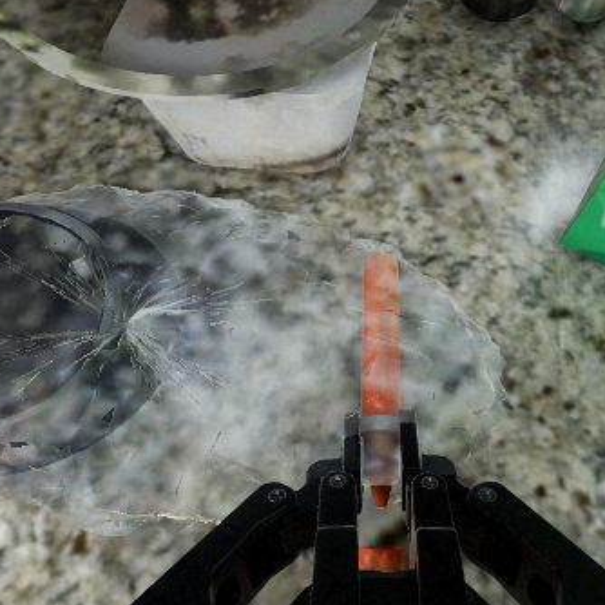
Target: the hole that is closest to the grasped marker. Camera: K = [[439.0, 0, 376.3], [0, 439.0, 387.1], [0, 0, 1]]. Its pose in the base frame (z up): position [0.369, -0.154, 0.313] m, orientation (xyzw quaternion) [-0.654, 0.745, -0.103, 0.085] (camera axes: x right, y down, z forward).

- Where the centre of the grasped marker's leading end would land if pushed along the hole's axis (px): (380, 549)
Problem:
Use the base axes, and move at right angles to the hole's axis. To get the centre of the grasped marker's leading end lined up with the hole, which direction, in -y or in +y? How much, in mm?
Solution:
0.3 mm -y
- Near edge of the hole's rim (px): (381, 548)
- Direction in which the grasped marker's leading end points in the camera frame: [0.00, 0.94, -0.34]
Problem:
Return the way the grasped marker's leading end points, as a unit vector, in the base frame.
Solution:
[-0.99, 0.13, 0.08]
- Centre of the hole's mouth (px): (381, 547)
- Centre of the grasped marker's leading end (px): (380, 508)
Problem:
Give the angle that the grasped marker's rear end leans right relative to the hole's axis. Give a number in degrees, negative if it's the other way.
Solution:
-1
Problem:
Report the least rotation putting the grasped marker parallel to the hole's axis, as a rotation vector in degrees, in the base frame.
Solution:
[-1, -5, -1]
